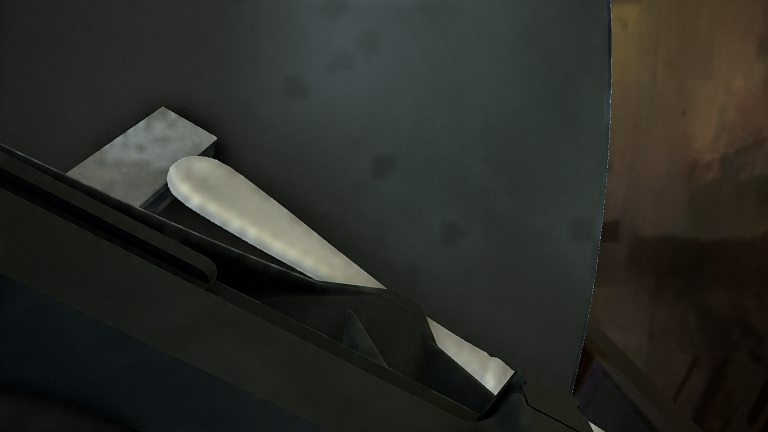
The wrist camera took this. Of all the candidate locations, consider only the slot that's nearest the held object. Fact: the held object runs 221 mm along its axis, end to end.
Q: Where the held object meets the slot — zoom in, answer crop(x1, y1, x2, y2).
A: crop(100, 30, 380, 310)
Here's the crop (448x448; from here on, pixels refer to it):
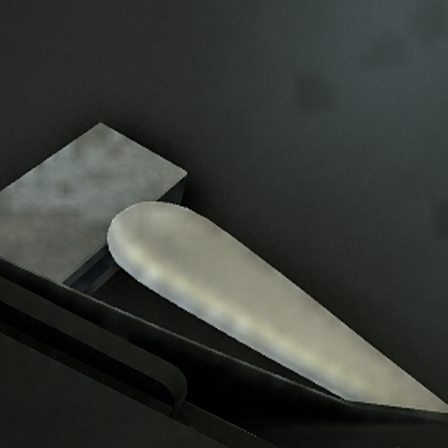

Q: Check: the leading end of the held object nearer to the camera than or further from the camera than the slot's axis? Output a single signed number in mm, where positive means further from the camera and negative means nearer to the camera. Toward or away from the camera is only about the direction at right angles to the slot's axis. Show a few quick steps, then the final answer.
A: Leading end at (121, 213), slot at (91, 275)
Gap along the axis ≈ 0.7 mm
Pushed straight in, it lands at (118, 211)
Its miss has a component of 12.5 px nearer to the camera
Scale that way ≈ 1.93 px/mm
Offset = 12.5 / 1.93 = 6.5 mm
Answer: -6.5

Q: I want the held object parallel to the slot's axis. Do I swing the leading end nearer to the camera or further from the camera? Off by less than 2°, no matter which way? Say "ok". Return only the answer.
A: nearer

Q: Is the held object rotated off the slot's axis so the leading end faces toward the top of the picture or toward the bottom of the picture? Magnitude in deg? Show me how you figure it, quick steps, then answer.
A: Leading end at (121, 213)
50 mm back along its center line: (338, 357)
If it were straight, that would be at (349, 342)
The difference has a component of 18.7 px toward the bottom of the picture
At about 5.29 px/mm, that's 18.7 / 5.29 = 3.5 mm
Its rear end leans asin(3.5 / 50) = 4° that way, so its leading end points toward the top of the picture
Answer: 4° up

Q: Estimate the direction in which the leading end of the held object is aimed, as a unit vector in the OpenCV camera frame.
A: [-0.84, -0.55, 0.05]

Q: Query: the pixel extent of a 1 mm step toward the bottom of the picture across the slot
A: 5.2

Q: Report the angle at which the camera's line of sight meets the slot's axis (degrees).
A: 70

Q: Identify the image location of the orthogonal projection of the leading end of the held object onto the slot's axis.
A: (94, 277)
